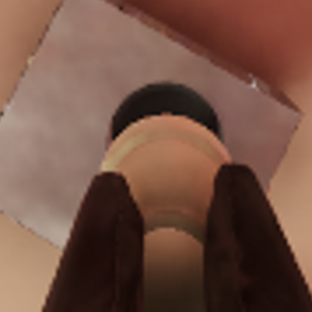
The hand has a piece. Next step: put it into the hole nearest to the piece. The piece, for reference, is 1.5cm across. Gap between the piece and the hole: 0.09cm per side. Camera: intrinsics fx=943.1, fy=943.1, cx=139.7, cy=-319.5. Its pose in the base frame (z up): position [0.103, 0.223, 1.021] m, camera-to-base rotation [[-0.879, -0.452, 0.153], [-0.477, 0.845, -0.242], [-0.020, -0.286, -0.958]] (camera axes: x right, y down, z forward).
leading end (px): (167, 183)
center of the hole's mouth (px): (165, 146)
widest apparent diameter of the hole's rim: 131 px
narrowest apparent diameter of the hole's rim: 118 px
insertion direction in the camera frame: [0.02, 0.29, 0.96]
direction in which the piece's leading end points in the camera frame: [0.03, 0.06, 1.00]
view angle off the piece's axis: 25°
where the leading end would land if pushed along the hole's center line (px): (165, 134)
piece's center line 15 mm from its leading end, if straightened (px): (168, 218)
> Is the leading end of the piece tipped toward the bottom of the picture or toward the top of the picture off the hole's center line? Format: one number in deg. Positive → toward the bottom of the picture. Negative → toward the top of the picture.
-13
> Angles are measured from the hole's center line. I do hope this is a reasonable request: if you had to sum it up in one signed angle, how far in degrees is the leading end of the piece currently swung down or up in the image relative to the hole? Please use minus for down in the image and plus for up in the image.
+13°
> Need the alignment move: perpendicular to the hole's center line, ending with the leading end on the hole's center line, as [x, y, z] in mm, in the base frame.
[-0.7, 1.4, 0.0]
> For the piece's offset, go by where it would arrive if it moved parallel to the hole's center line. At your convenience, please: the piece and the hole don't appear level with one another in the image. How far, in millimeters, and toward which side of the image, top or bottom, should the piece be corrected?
Toward the bottom, 1.6 mm
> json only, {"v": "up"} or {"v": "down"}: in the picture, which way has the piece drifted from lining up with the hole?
{"v": "up"}
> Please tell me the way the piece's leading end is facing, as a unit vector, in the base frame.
[0.10, -0.21, -0.97]
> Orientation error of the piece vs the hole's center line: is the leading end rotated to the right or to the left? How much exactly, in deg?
1° right
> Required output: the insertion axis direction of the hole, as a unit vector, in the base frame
[0.00, 0.00, -1.00]
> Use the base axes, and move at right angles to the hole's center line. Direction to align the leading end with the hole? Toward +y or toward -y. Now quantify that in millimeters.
1.4 mm +y
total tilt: 13°
